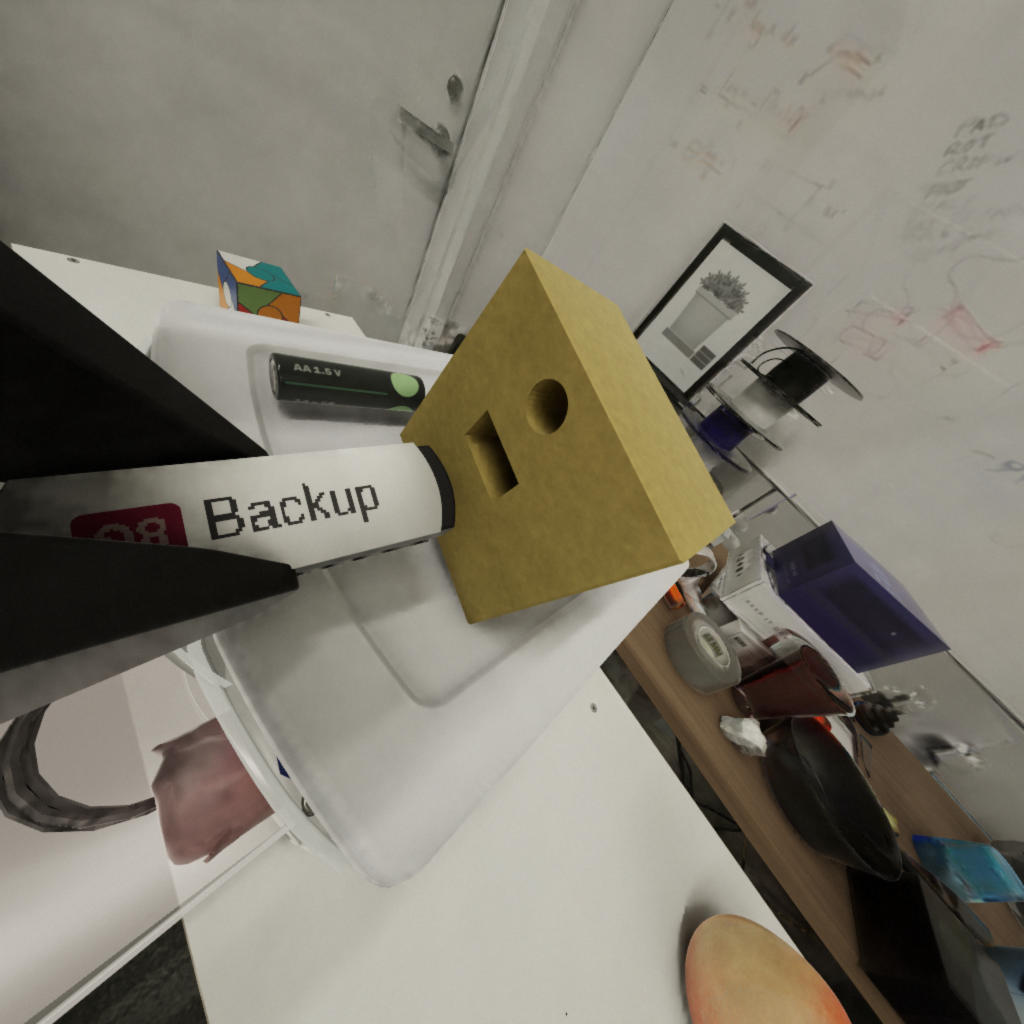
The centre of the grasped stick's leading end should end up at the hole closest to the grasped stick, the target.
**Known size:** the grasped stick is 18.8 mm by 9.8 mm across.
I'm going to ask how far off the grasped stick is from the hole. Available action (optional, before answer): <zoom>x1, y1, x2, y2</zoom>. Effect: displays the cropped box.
<zoom>110, 110, 670, 670</zoom>
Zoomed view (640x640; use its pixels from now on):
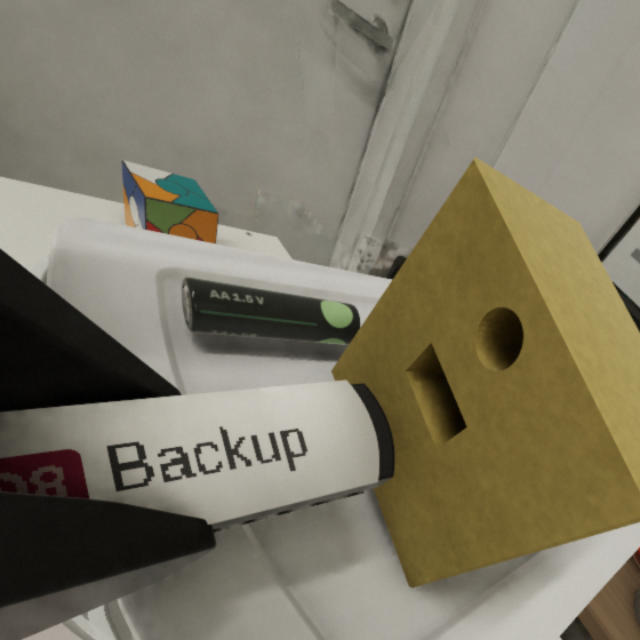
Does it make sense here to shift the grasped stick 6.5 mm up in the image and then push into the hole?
Not yet. Tilt the grasped stick's tail end 4° up in the image and 12° closer to the camera, pivoting on its leading end. Turn it 5° counterclockwise, as seen from its tail end. Then make that move, and slide it straight in.
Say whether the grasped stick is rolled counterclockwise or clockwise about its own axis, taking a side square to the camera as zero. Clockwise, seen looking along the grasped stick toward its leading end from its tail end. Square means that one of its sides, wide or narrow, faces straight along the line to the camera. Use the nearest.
Counterclockwise
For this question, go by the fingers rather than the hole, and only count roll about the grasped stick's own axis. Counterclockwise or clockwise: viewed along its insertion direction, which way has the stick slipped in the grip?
It has slipped clockwise in the grip.
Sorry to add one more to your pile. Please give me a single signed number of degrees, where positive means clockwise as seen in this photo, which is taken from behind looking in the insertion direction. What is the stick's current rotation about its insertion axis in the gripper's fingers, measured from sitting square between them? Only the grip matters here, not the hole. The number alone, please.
14
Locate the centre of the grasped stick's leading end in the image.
(384, 434)
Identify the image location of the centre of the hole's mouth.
(434, 397)
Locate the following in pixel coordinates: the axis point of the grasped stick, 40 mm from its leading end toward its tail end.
(104, 485)
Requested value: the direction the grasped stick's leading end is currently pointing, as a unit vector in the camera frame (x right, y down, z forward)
[0.82, -0.21, 0.53]
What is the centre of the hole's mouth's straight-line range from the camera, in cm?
8.1 cm
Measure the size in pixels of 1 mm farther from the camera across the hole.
3.1
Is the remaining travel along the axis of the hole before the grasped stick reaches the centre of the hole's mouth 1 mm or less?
No
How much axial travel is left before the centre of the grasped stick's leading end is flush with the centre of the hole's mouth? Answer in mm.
13.7 mm
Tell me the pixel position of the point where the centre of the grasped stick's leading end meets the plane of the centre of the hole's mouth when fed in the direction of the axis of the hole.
(437, 427)
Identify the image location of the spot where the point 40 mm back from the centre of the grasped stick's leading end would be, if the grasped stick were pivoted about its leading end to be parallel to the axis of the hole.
(91, 469)
